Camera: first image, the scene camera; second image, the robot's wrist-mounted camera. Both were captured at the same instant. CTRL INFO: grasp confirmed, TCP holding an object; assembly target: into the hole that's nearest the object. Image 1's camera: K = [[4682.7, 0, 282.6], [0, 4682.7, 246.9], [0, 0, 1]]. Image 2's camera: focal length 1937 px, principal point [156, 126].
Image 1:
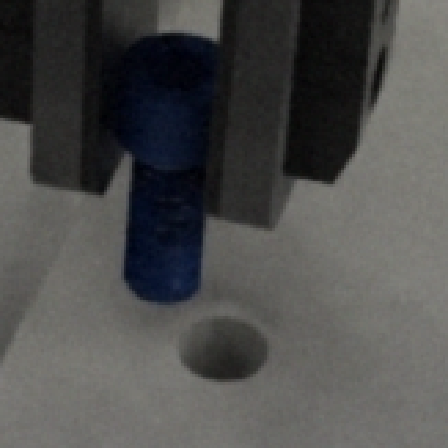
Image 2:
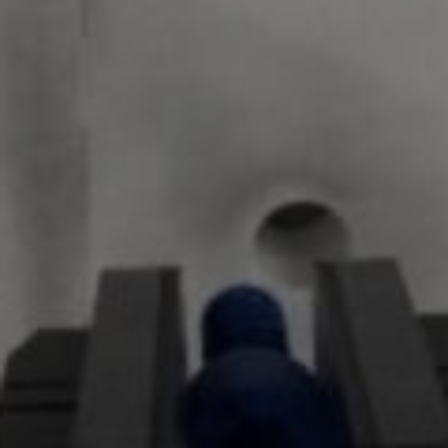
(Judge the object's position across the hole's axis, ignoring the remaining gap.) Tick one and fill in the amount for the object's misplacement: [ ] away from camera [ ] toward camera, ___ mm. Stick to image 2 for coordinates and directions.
Away from camera, 1.9 mm

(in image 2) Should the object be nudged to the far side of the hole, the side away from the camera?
No

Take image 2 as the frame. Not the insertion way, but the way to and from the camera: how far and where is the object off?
1.9 mm too far from the camera

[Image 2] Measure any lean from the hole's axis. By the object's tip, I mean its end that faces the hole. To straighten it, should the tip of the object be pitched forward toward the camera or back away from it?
The tip should be pitched forward toward the camera.

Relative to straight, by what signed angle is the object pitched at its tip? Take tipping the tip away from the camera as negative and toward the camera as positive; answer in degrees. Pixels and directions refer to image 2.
-5°

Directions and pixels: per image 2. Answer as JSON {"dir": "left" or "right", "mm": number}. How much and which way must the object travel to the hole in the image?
{"dir": "right", "mm": 6.6}
